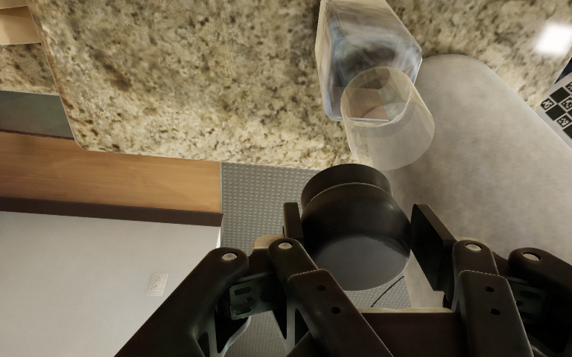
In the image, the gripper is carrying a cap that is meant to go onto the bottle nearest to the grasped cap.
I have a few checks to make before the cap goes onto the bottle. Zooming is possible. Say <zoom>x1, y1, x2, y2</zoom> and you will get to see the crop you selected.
<zoom>200, 60, 460, 320</zoom>
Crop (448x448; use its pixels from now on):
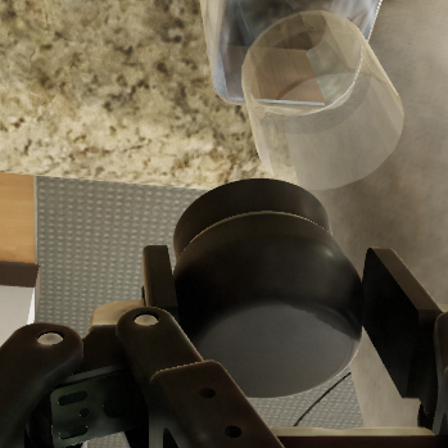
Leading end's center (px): [250, 239]
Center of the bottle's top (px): [329, 136]
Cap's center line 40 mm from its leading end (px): [271, 346]
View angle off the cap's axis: 44°
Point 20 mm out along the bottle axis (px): [345, 177]
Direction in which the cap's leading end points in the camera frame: [0.00, -0.64, 0.77]
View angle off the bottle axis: 38°
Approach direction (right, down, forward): [0.00, -0.66, 0.75]
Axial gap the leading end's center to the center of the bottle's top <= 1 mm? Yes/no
No
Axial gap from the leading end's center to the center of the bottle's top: 19 mm
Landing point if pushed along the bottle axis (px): [243, 199]
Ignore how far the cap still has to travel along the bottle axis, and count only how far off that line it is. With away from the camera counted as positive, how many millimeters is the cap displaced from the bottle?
16 mm
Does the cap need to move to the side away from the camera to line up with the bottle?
No
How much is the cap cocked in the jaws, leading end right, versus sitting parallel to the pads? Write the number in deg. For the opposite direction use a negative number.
0
